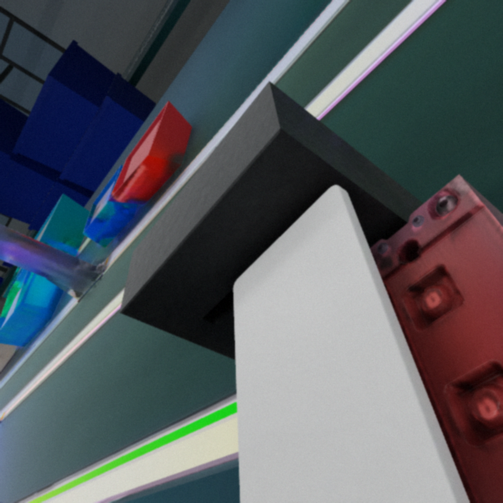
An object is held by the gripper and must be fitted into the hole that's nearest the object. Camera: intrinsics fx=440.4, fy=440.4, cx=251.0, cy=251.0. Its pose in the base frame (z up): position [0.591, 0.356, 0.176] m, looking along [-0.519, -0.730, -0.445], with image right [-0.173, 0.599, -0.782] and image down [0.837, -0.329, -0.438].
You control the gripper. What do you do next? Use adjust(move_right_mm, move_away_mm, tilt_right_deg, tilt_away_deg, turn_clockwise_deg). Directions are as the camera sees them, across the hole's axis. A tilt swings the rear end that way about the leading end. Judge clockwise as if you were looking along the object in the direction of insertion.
adjust(-15.0, 28.5, 0, 0, 1)
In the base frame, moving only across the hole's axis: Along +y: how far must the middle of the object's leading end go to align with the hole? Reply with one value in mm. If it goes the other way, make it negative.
-28.7
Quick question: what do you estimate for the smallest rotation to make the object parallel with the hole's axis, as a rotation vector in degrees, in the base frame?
[0, 0, 0]
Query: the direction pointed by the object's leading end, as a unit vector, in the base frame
[-0.93, -0.37, -0.01]
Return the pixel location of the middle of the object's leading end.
[285, 239]
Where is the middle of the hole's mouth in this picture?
[250, 284]
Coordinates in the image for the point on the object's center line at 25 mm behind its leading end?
[294, 290]
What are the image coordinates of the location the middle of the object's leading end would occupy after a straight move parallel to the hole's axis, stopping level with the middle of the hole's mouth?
[282, 225]
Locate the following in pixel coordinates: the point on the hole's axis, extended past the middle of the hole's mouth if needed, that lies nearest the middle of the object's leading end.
[251, 298]
